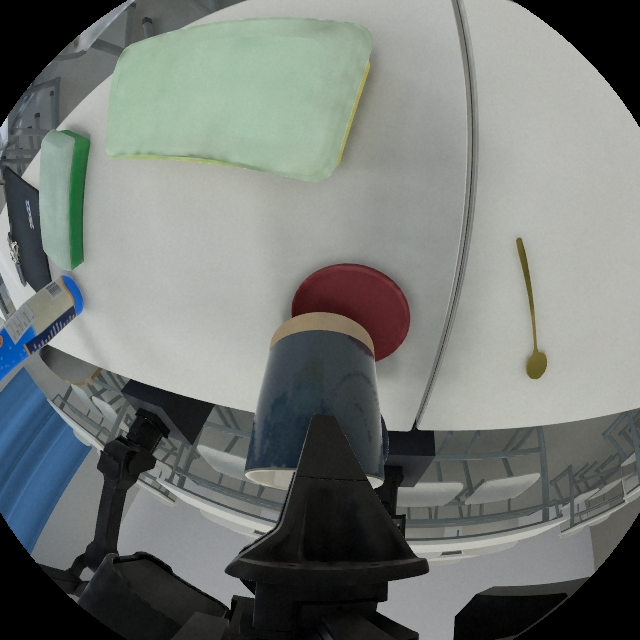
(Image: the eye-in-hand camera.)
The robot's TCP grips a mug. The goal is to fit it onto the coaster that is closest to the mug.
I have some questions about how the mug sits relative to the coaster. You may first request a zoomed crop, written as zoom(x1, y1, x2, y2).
zoom(200, 190, 460, 450)
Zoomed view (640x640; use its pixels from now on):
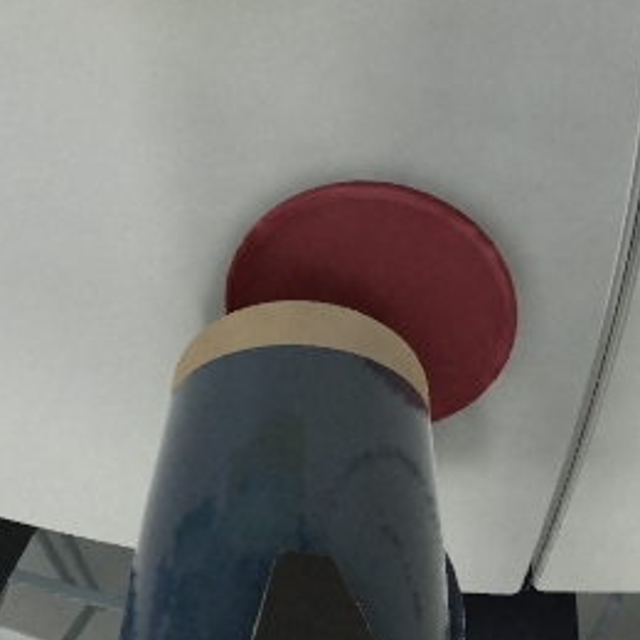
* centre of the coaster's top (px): (367, 325)
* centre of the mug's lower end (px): (300, 385)
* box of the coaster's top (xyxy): [224, 185, 517, 431]
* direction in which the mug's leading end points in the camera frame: [0.05, -0.69, 0.72]
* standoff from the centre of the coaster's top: 9.3 mm
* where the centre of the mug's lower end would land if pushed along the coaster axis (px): (306, 367)
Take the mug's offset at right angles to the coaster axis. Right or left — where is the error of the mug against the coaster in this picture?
Left
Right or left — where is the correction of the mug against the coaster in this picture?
Right
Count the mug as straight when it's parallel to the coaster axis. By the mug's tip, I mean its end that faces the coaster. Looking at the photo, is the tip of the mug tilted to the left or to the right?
To the left.
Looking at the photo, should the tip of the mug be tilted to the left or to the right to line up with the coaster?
To the right.
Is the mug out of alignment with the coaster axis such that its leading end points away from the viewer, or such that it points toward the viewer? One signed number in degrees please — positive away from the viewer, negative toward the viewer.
-7.3
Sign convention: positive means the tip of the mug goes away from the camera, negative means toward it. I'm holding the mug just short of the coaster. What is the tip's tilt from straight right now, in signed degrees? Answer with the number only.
-7.3
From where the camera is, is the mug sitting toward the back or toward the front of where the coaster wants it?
back
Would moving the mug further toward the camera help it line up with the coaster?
Yes
